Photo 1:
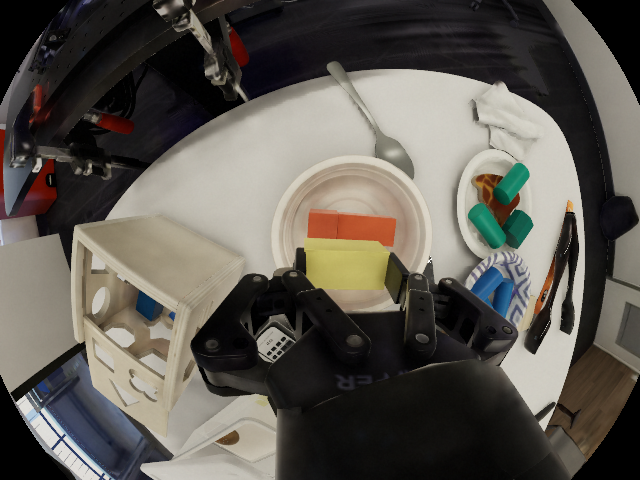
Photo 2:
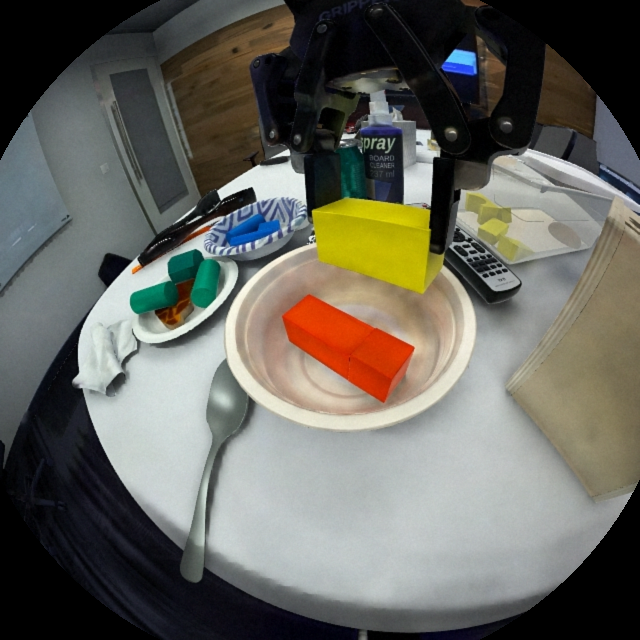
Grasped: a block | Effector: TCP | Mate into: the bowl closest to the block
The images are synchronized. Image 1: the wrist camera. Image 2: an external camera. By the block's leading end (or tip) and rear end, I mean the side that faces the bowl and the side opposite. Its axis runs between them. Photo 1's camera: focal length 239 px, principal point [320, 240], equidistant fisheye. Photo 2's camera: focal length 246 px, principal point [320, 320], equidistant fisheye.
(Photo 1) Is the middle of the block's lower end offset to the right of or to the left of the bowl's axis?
Left

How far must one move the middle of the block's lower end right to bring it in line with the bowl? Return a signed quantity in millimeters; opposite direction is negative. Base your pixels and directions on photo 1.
17

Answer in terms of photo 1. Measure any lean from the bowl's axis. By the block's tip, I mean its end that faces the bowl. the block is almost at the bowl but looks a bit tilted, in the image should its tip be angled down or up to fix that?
its tip should be angled down.

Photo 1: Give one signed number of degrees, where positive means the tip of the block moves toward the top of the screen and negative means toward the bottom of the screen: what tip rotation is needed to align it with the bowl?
-7

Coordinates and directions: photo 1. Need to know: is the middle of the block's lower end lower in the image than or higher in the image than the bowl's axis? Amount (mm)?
Lower, 9 mm

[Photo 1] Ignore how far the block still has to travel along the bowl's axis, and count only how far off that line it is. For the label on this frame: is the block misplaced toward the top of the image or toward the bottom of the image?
Bottom

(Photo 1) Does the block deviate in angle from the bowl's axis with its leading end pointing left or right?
Left

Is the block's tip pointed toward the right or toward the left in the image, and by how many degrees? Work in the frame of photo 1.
Toward the left, 3°
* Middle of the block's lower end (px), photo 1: [340, 256]
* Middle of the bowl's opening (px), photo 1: [355, 240]
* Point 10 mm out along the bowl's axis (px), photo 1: [357, 241]
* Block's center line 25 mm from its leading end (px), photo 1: [345, 268]
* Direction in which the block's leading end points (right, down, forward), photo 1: [-0.07, -0.27, 0.96]
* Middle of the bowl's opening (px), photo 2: [347, 300]
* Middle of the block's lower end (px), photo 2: [379, 263]
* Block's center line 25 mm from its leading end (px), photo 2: [379, 217]
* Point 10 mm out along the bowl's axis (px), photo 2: [345, 288]
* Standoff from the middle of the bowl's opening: 27 mm
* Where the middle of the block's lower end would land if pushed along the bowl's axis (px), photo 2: [378, 301]
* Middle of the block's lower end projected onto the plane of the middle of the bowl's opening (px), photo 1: [337, 249]
